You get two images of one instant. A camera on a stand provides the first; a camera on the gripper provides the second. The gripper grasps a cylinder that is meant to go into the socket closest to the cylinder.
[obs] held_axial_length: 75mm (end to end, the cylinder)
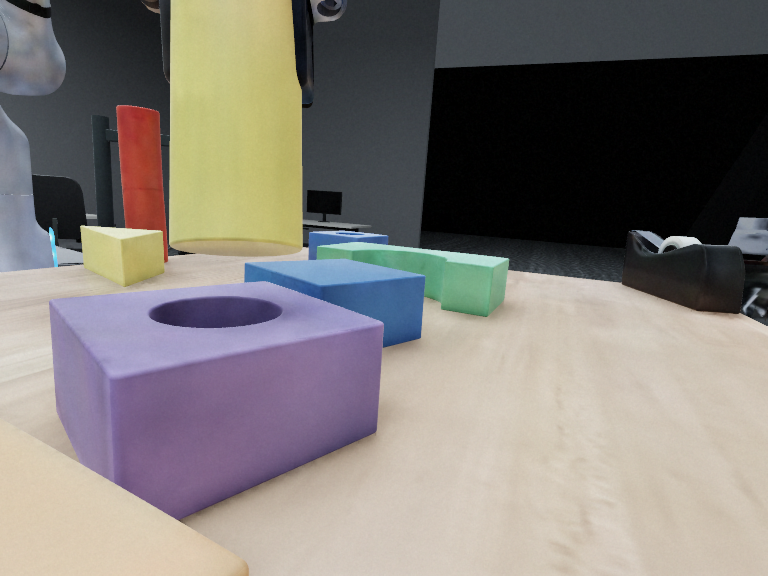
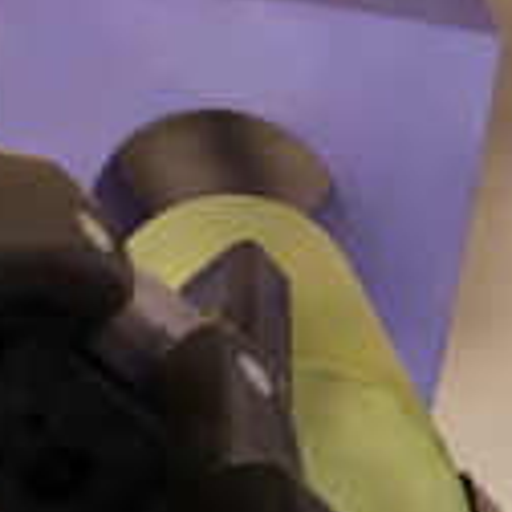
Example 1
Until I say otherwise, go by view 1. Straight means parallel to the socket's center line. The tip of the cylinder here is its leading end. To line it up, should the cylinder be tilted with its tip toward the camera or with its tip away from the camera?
Tilt it 13.8° with its tip away from the camera.
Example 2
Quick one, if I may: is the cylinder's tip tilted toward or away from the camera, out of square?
Toward
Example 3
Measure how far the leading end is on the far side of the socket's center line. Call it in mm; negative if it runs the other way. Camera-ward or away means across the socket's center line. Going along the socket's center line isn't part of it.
-3.1
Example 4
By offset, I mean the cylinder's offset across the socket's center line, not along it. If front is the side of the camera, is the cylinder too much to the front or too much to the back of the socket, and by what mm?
Too much to the front, 3.1 mm.
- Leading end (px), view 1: (239, 249)
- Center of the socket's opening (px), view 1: (219, 310)
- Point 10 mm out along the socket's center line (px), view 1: (218, 279)
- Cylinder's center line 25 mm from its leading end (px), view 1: (239, 169)
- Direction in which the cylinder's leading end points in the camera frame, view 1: [0.01, 1.00, -0.04]
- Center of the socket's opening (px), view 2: (215, 229)
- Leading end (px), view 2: (228, 327)
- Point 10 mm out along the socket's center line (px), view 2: (210, 258)
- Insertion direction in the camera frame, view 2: [0.01, -0.26, 0.96]
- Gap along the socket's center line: 19.8 mm
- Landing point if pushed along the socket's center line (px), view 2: (236, 264)
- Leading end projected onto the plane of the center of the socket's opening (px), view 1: (238, 312)
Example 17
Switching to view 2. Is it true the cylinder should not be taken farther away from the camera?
Yes
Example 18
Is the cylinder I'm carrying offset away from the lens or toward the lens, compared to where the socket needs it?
It's offset away from the lens.
